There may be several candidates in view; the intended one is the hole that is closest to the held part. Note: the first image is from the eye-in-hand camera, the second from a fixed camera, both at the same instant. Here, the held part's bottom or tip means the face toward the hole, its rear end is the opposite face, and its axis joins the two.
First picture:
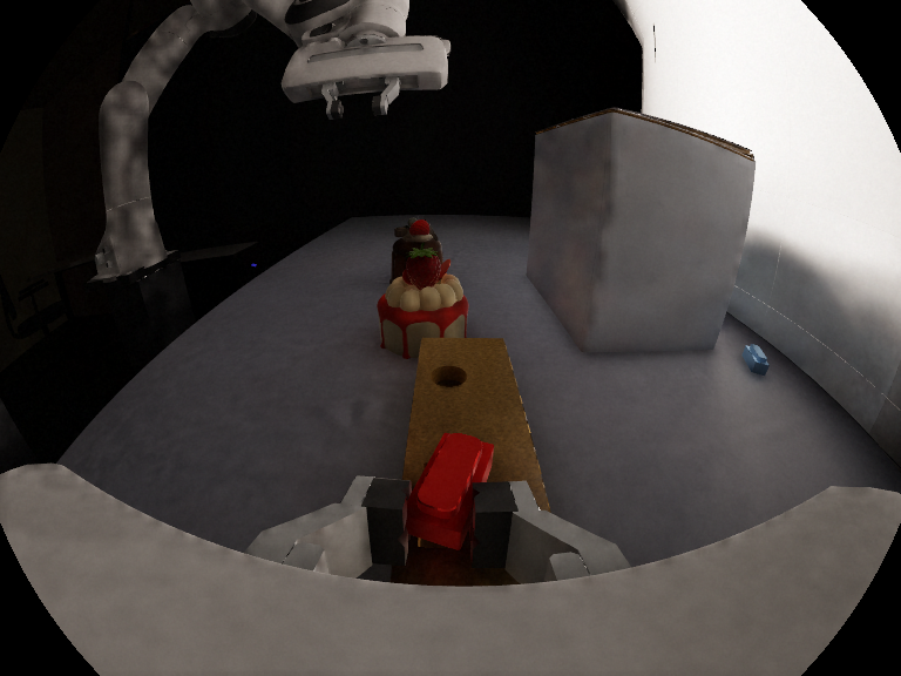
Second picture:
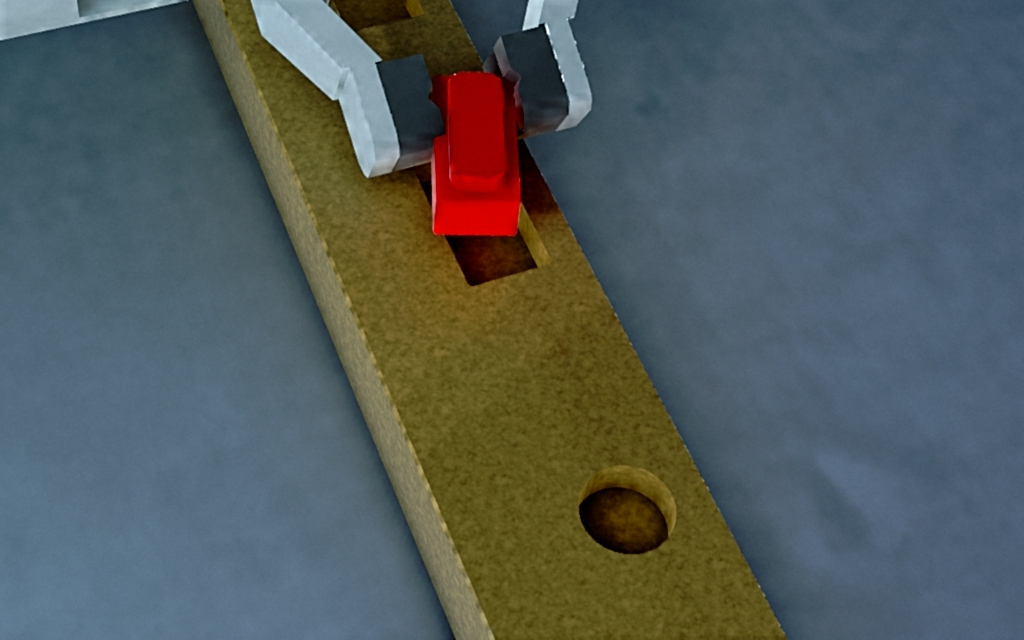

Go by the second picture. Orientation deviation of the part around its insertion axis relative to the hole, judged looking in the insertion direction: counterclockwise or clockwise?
clockwise
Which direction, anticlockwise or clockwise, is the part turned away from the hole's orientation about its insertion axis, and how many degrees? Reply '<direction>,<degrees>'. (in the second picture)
clockwise,20.0
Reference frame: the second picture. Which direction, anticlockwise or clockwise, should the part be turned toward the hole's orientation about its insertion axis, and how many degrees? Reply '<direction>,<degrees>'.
anticlockwise,20.0
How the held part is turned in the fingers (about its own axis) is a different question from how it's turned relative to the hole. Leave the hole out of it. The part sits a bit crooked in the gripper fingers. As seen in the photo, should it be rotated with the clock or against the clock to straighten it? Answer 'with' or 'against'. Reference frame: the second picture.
against
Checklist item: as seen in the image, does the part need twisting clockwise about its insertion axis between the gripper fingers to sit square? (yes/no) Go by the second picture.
No
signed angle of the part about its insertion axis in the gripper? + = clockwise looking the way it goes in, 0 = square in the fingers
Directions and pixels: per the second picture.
+18.9°
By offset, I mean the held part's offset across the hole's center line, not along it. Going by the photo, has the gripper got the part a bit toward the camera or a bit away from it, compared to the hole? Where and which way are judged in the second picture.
A bit away from the camera, 3.2 mm.
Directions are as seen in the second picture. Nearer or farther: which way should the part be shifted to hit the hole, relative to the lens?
Nearer
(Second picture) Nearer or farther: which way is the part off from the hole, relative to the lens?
Farther
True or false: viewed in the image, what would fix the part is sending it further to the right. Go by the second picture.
True
